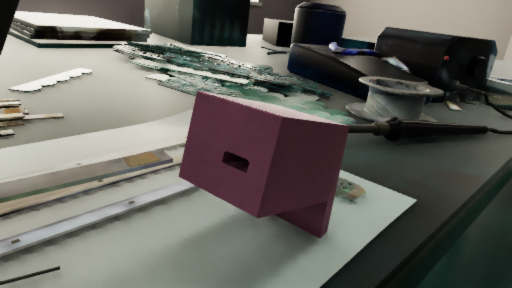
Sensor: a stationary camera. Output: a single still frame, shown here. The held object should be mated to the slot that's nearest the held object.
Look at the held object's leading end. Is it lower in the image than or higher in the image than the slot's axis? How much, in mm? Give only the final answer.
Higher, 2.5 mm

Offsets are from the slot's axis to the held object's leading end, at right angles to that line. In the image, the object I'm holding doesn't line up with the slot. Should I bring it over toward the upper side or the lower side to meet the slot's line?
lower

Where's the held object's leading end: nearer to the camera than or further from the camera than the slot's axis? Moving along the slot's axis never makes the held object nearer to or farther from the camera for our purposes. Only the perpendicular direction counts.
Further

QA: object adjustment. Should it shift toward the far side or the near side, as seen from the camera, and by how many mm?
Near side, 7.7 mm

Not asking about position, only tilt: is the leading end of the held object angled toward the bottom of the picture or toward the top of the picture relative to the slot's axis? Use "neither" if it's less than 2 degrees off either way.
Up

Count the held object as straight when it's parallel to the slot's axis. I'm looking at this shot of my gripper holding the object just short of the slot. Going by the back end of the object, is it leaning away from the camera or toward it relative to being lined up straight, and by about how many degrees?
Away from the camera, 18°

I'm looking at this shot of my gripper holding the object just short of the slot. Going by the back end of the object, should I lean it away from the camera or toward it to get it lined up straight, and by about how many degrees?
Toward the camera, 18°

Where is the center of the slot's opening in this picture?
[235, 161]

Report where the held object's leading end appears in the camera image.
[166, 155]

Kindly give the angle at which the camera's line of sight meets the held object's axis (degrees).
68 degrees

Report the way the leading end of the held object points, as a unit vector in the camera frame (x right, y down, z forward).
[0.79, -0.19, 0.58]

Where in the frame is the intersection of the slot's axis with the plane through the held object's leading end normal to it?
[183, 163]

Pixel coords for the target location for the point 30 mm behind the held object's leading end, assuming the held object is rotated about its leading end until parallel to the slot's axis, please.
[71, 156]

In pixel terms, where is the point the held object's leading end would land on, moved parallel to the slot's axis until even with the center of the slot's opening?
[219, 154]
